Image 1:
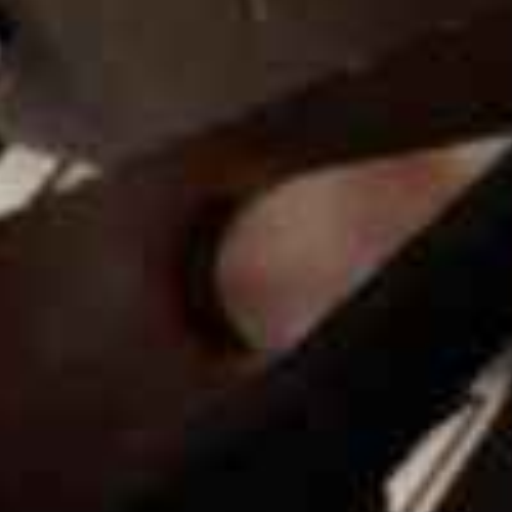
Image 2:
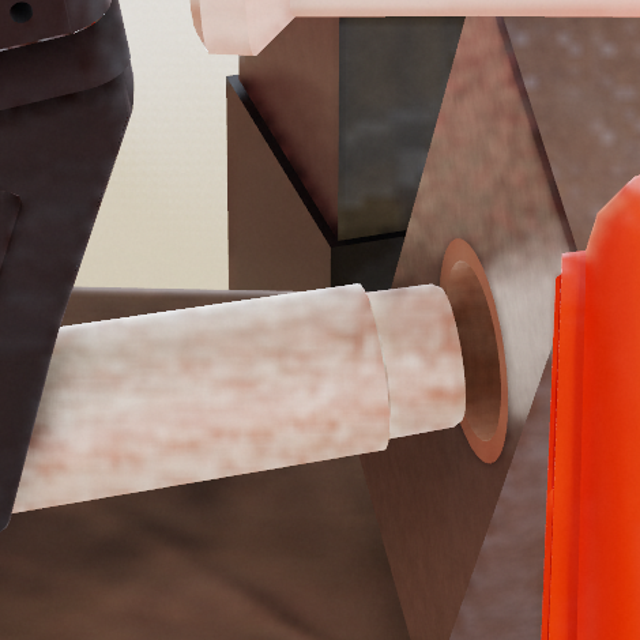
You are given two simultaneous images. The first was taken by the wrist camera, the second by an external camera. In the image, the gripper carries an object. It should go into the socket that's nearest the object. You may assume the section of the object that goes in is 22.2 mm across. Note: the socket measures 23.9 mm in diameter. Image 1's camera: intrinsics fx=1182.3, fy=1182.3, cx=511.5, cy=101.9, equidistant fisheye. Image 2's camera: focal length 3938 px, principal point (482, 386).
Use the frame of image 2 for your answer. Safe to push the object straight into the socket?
Not yet. Swing the object's tail end 5.3° to the near side, pivoting on its leading end. Shift the object 1.8 mm to the near side. Then slide it straight in.
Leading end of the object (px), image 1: (287, 273)
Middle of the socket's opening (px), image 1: (265, 272)
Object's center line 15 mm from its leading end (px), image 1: (351, 272)
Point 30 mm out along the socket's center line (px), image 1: (374, 270)
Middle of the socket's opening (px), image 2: (472, 351)
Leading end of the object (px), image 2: (449, 354)
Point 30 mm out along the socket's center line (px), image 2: (251, 384)
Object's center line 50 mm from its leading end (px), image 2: (73, 413)
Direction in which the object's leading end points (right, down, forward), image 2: [0.97, -0.16, 0.18]
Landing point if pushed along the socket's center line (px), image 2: (469, 351)
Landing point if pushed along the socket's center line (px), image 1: (279, 273)
